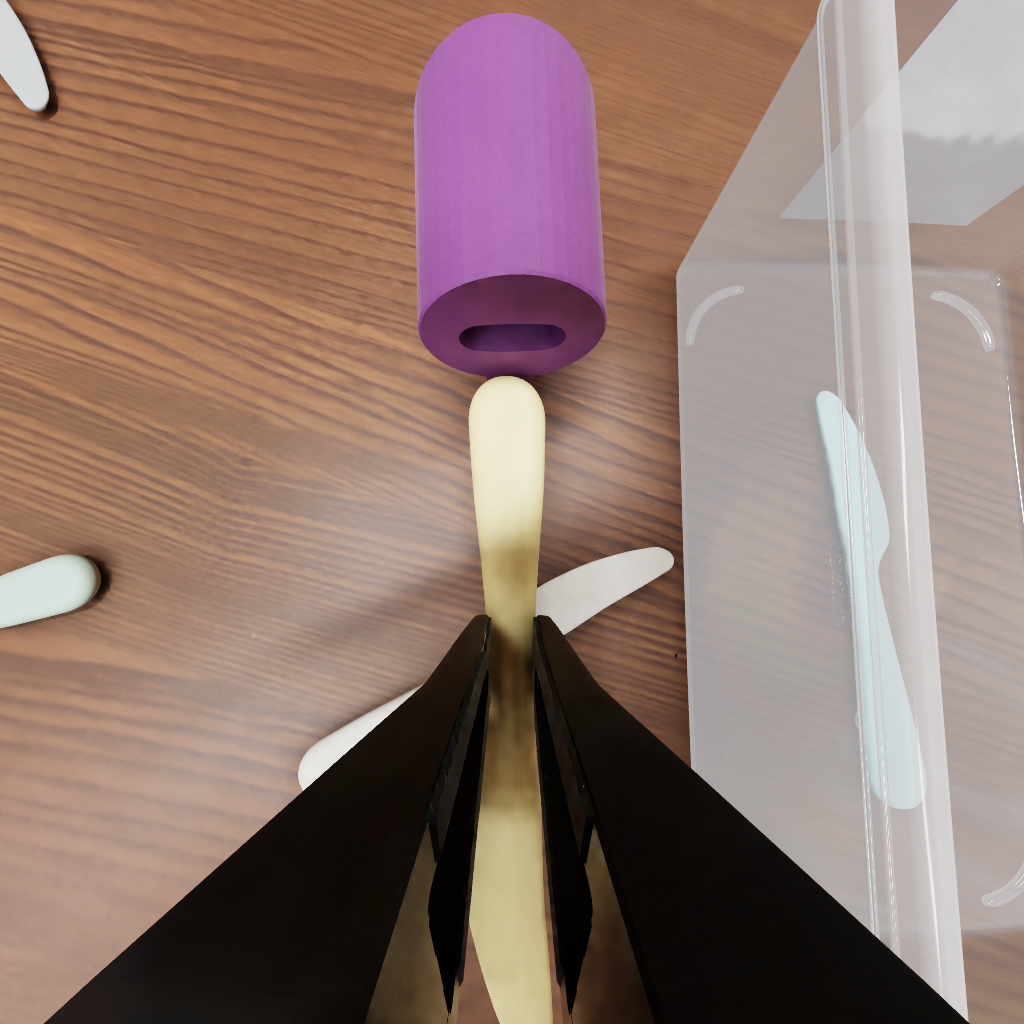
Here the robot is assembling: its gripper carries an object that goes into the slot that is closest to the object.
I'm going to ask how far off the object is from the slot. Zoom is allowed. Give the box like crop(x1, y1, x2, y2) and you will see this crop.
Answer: crop(310, 290, 680, 660)
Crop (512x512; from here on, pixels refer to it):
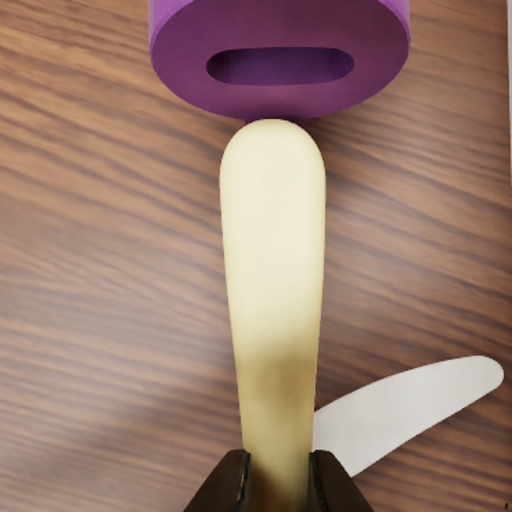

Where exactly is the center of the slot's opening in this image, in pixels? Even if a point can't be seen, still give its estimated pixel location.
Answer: [280, 67]

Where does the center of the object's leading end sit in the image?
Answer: [270, 121]

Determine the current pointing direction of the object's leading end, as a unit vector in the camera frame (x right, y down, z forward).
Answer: [-0.03, -0.99, 0.12]

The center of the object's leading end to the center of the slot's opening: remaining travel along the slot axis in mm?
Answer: 2.2 mm

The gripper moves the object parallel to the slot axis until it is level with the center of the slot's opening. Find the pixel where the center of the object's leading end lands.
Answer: [270, 111]

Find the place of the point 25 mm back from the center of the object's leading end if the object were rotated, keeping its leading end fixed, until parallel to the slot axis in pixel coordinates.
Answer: [275, 235]

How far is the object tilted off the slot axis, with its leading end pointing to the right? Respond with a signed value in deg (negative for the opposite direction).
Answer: 0

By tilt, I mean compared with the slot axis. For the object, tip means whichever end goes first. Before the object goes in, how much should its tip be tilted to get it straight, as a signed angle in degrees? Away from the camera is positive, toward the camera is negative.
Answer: -3°

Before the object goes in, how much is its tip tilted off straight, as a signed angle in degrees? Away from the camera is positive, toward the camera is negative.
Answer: +3°

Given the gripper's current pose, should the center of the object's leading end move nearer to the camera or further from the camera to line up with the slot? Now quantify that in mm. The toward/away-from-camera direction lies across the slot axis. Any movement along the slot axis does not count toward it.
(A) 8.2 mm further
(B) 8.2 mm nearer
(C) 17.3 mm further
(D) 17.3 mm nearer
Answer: D

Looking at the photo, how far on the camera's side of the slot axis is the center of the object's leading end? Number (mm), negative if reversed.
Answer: -17.3

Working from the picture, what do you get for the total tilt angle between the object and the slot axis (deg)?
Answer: 3
